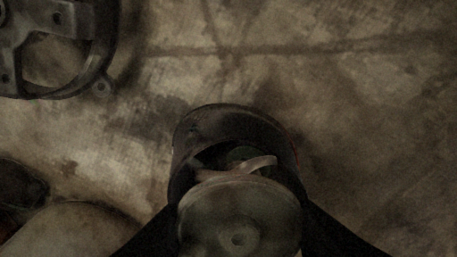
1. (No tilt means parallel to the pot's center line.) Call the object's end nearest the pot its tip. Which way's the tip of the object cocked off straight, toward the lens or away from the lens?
Away
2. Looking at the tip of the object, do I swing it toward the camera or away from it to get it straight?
Toward
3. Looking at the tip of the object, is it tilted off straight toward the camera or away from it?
Away
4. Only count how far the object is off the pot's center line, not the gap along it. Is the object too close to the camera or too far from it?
Too close
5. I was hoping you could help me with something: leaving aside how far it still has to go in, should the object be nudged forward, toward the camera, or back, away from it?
back
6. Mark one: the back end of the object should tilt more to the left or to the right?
left
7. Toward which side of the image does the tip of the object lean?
Left
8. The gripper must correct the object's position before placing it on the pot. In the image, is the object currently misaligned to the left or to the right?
To the right
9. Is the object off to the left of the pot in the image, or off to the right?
It's off to the right.
